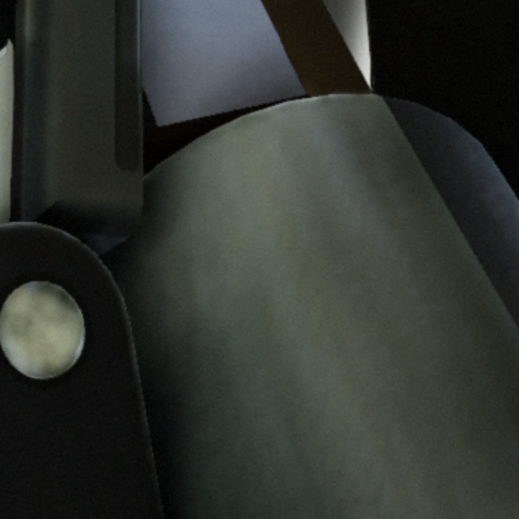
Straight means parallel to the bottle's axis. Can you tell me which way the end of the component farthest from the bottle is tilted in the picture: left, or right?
Right
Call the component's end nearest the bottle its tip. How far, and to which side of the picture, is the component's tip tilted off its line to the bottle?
2° to the left
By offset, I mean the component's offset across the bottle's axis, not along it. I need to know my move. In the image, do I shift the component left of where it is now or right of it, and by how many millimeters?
Left of it, 2 mm
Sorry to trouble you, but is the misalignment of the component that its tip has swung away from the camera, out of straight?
No
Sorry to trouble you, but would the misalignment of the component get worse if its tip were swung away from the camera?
No
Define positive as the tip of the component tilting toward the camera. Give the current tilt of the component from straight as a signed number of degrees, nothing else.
3
